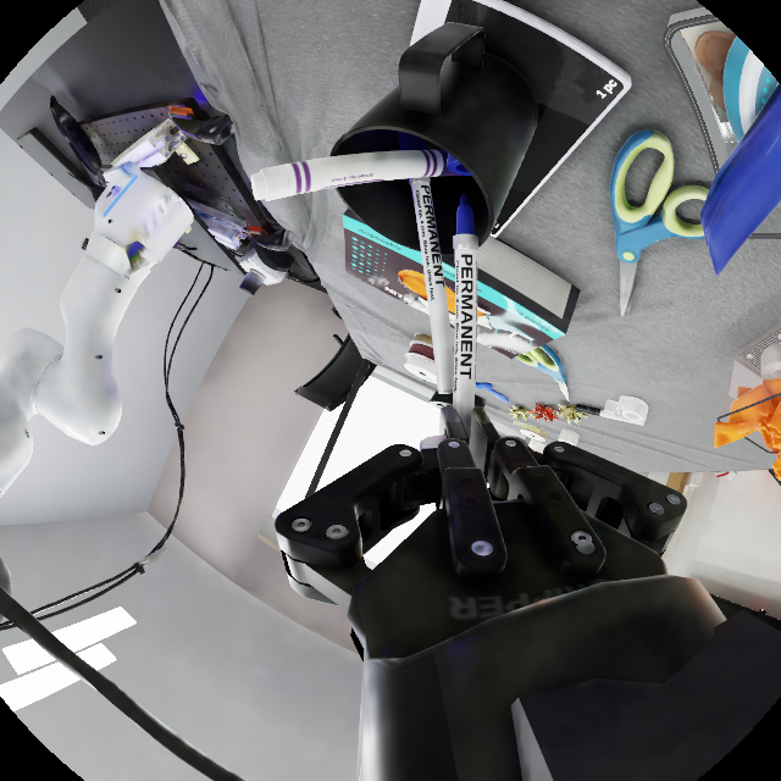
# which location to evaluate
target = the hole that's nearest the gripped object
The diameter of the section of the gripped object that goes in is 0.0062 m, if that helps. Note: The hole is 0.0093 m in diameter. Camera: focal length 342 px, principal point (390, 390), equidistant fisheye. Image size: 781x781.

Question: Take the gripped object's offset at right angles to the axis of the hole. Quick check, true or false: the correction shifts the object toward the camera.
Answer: True

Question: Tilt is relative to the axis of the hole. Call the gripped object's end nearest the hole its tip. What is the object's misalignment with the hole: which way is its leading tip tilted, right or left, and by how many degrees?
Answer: Left, 6 degrees

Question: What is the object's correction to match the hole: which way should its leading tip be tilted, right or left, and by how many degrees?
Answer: Right, 6 degrees

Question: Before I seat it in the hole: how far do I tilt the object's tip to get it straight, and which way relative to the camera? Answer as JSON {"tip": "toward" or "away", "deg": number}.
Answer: {"tip": "toward", "deg": 2}

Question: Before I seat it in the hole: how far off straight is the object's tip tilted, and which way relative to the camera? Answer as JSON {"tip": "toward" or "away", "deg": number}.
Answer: {"tip": "away", "deg": 2}
